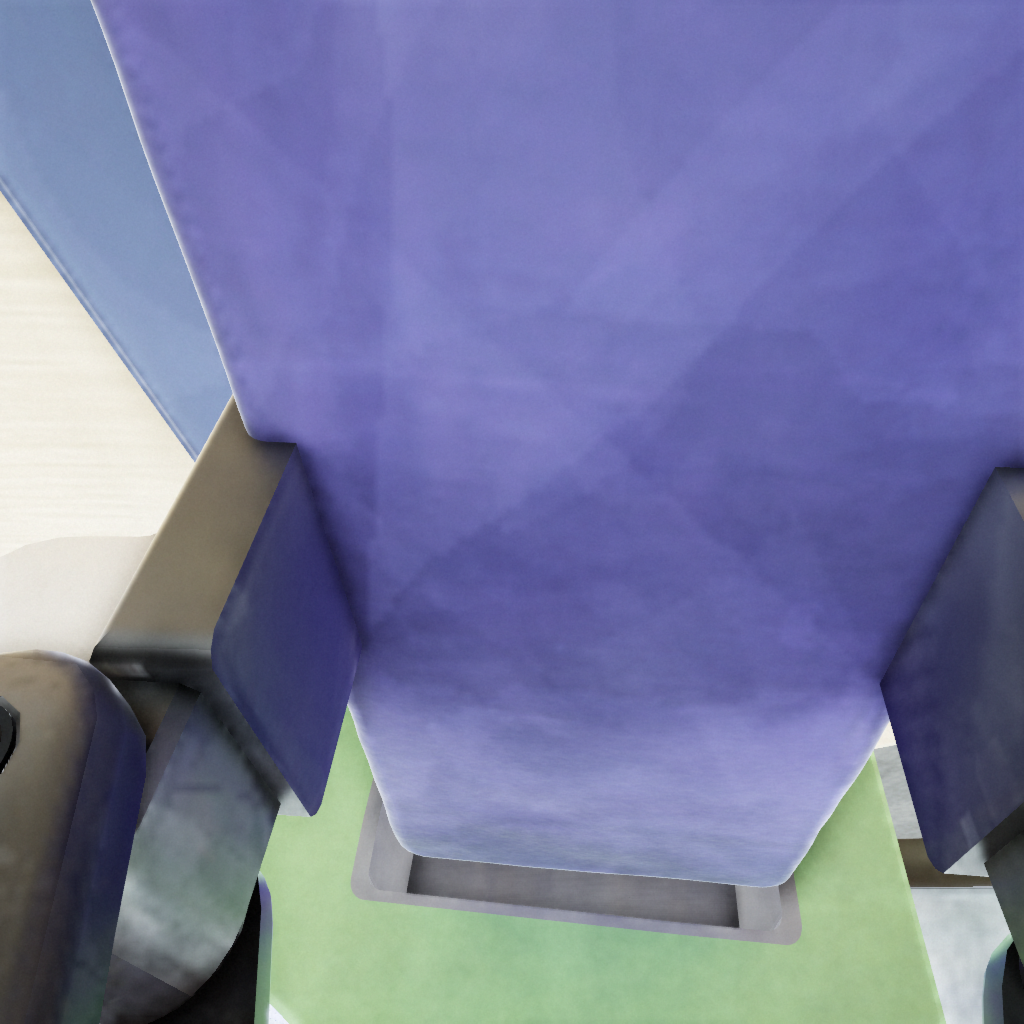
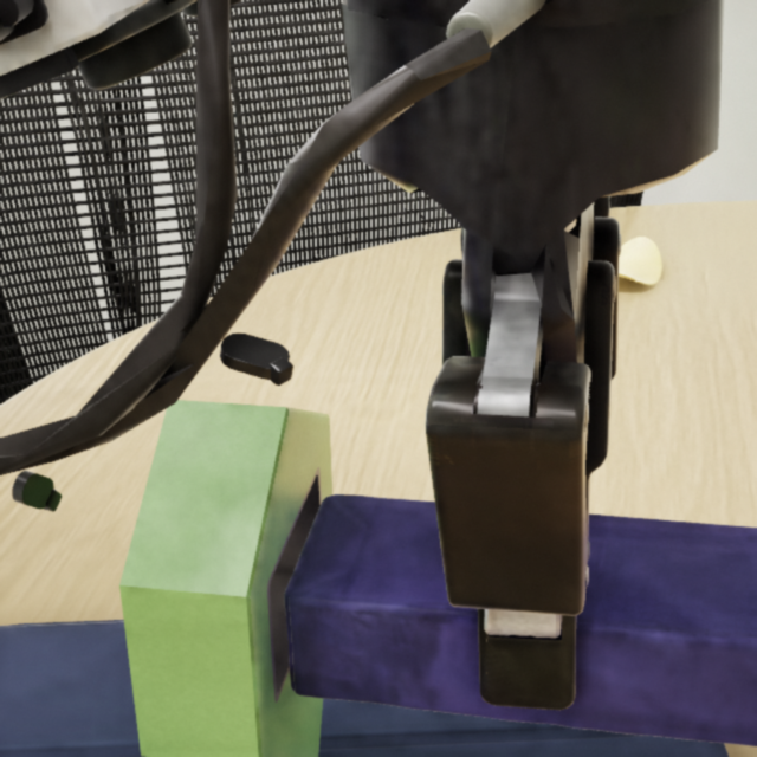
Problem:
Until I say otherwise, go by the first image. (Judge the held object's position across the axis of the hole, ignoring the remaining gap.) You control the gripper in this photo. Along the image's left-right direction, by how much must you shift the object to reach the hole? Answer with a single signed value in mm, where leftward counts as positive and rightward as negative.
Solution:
+2.3 mm
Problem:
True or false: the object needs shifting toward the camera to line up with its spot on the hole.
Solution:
True
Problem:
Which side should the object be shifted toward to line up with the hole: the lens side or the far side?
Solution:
the lens side
